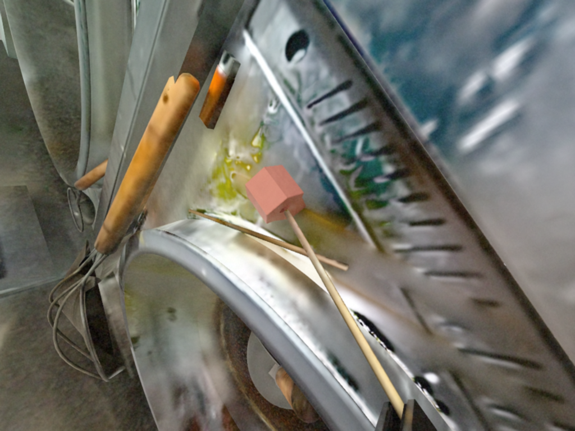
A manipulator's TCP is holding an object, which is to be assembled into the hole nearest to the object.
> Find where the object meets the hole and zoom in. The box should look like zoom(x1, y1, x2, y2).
zoom(250, 160, 350, 260)
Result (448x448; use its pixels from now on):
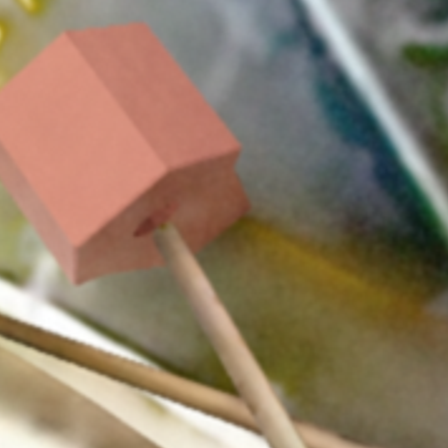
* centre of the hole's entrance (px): [156, 219]
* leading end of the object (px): [161, 228]
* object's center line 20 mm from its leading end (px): [216, 321]
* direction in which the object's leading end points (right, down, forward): [-0.45, -0.79, 0.41]
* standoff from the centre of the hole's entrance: 1.7 mm
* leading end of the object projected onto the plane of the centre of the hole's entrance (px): [156, 220]
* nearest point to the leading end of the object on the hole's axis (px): [162, 227]

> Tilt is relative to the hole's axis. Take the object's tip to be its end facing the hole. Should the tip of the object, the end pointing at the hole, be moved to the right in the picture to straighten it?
No

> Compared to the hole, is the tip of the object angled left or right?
Right.

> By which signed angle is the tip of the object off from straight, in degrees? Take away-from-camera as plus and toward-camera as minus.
+11°

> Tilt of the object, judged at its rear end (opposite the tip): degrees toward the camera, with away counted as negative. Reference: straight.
11°
